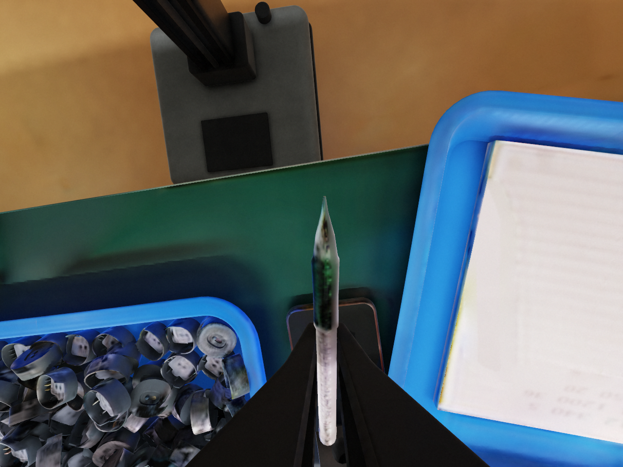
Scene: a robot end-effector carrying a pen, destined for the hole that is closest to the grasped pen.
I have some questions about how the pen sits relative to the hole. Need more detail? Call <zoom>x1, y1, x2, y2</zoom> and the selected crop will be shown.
<zoom>280, 367, 380, 467</zoom>
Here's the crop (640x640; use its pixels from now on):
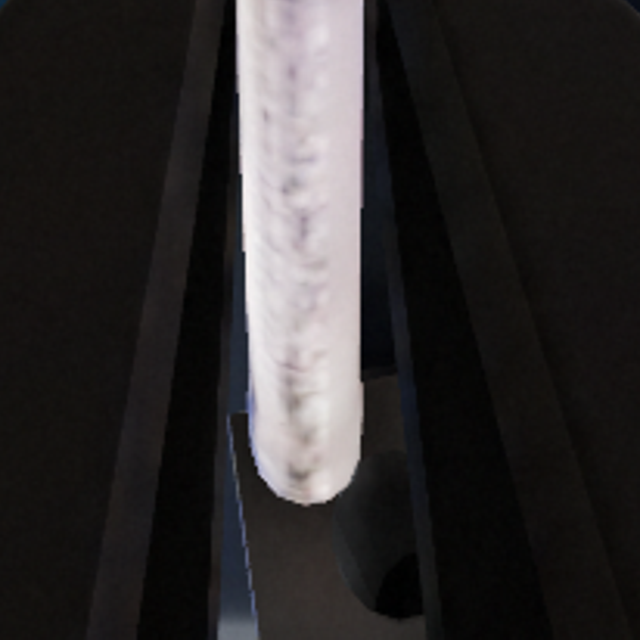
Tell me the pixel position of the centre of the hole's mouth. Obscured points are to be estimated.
(396, 532)
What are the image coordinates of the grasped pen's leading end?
(305, 449)
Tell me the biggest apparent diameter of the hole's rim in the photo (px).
170 px
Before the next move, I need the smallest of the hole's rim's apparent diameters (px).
131 px
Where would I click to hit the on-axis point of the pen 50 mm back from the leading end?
(302, 53)
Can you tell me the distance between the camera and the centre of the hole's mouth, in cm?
18.1 cm
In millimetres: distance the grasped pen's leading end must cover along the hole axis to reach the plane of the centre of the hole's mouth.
Unclear when looking along the axis: about 6 to 26 mm. A look from the side would help.
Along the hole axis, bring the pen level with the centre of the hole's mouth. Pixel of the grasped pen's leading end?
(319, 481)
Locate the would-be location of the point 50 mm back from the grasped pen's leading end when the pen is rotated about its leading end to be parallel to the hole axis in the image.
(201, 218)
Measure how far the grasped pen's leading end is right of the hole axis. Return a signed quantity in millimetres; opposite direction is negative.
-6.3
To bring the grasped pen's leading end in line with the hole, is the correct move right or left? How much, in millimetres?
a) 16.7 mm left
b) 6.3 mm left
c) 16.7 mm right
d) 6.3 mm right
d
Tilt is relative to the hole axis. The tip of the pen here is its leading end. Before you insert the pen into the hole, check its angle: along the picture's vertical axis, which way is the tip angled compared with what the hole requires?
Down
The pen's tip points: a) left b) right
a
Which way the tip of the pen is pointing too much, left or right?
It points too much to the left.
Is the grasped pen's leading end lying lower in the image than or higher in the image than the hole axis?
Higher
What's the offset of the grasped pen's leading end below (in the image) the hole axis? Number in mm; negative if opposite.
-3.7
